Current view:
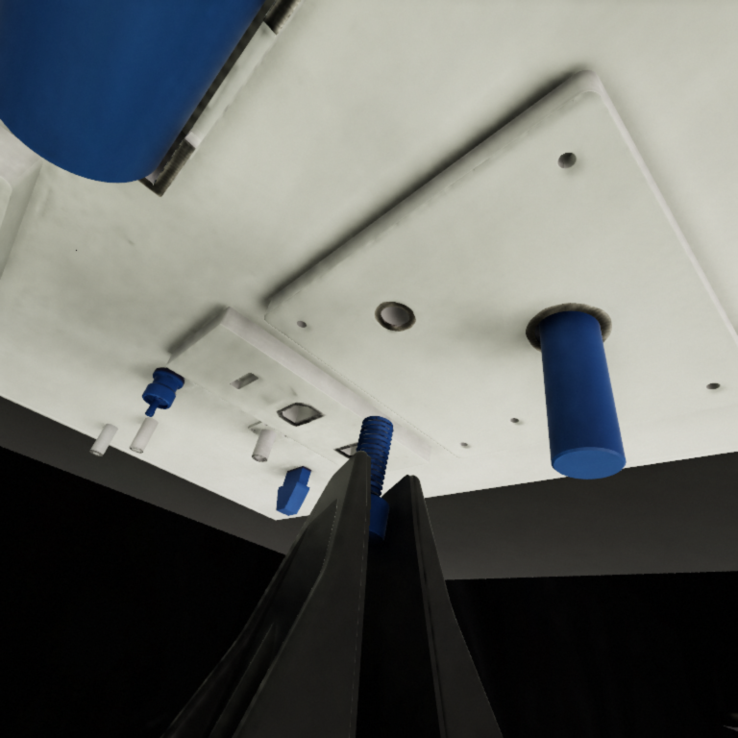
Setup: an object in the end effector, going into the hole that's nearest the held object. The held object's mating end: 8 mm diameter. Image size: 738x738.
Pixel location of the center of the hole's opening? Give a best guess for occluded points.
[394, 316]

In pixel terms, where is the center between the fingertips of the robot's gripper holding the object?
[376, 478]

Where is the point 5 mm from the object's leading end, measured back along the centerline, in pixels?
[374, 441]

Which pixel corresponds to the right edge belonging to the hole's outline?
[409, 320]

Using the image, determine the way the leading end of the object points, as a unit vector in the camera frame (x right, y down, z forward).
[0.19, -0.79, 0.58]

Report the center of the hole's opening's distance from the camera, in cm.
14.0 cm

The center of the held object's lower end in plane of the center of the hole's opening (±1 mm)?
no

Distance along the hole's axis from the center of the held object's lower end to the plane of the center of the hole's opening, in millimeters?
38.7 mm

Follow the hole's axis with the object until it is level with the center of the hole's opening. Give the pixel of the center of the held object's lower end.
[402, 312]

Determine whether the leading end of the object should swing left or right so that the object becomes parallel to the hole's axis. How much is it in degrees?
0 degrees

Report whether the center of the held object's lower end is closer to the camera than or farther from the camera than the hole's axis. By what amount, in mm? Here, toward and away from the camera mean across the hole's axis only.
closer, 2.7 mm

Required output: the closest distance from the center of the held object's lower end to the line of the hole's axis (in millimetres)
3.2 mm
